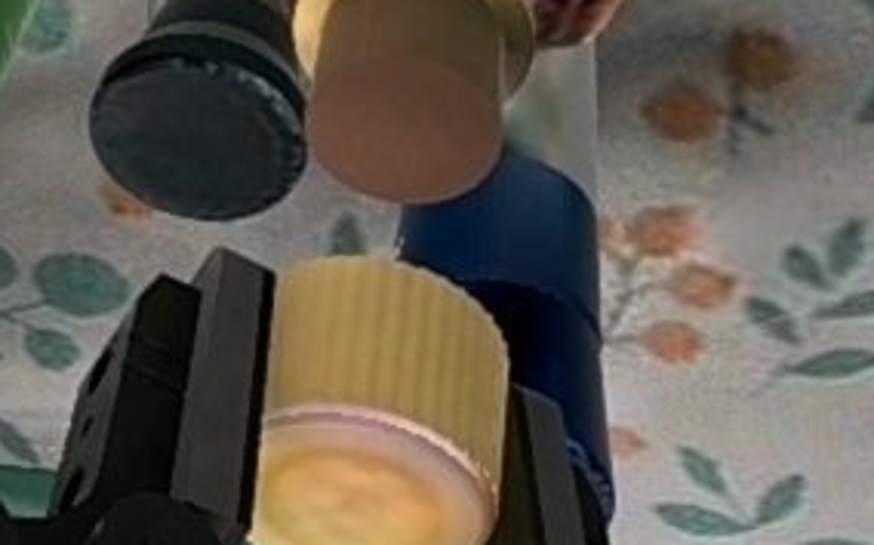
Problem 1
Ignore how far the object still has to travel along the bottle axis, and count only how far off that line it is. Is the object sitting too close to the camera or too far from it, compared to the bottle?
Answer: Too far
